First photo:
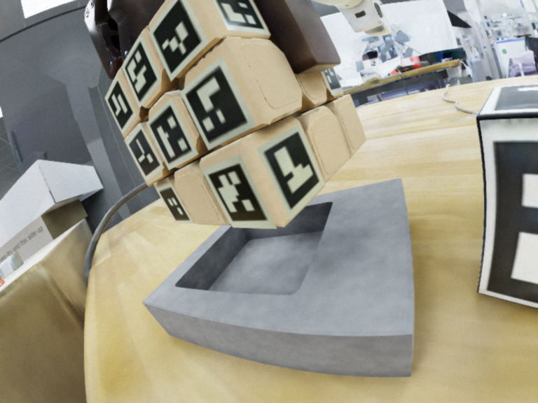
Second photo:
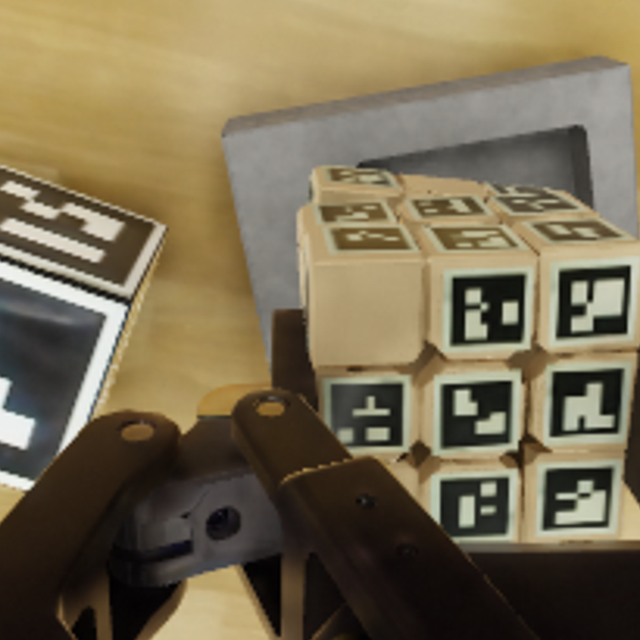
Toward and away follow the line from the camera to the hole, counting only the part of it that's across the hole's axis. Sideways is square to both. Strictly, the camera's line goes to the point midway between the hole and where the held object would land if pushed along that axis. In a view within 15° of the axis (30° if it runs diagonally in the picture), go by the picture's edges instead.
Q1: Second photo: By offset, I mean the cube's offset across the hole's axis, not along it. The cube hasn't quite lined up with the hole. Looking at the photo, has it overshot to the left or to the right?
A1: It has overshot to the left.
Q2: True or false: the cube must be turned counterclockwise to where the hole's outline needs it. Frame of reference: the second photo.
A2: True
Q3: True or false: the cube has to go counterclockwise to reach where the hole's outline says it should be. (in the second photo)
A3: True.
